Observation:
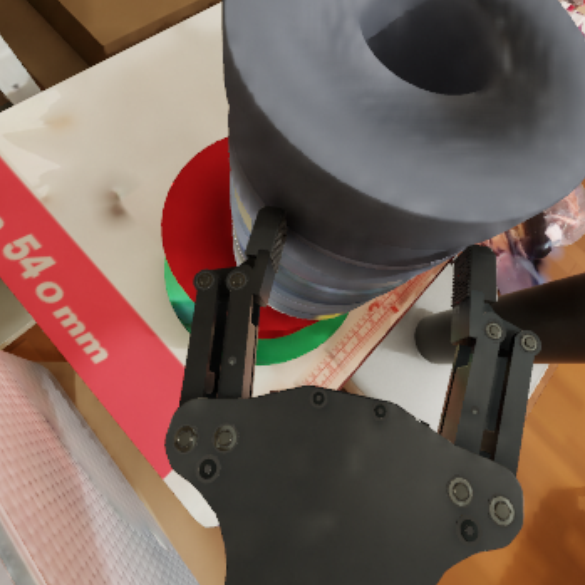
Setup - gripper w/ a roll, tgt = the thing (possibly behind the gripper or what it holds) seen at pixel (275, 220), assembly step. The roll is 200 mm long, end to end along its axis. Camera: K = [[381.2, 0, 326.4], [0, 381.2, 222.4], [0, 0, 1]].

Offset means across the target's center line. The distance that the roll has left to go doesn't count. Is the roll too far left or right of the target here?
right
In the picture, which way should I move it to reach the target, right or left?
left
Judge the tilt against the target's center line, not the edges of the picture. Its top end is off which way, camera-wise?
Away from the camera.
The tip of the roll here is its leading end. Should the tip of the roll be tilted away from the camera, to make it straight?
Yes
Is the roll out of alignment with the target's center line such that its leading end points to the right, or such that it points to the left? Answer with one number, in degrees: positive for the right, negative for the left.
0
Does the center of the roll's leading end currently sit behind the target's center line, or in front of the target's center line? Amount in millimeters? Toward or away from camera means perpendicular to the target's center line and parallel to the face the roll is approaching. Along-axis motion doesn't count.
in front, 7.0 mm
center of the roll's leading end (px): (313, 240)
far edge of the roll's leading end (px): (335, 177)
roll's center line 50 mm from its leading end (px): (327, 215)
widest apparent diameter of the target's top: 215 px
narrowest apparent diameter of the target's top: 199 px
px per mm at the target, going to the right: 1.2
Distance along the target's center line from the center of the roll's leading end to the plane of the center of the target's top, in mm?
Can't tell exactly at this size: about 0 to 29 mm. A closer look would help.
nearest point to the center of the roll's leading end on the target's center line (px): (275, 217)
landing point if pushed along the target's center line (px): (312, 242)
